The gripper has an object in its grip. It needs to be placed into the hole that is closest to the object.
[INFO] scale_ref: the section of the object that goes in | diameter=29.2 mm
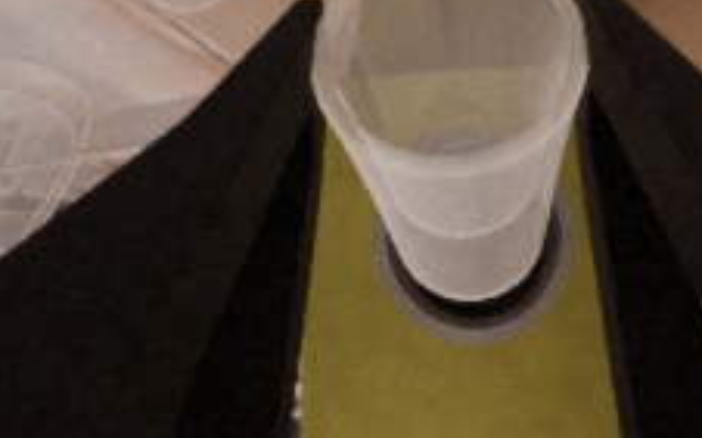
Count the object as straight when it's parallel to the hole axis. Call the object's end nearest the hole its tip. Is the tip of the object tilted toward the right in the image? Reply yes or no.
yes
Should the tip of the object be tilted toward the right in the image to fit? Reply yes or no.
no
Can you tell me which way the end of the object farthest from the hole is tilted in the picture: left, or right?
Left
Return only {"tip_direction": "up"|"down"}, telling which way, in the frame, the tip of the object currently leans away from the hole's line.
{"tip_direction": "down"}
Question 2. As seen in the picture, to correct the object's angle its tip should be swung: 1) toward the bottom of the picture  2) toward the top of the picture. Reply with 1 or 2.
2
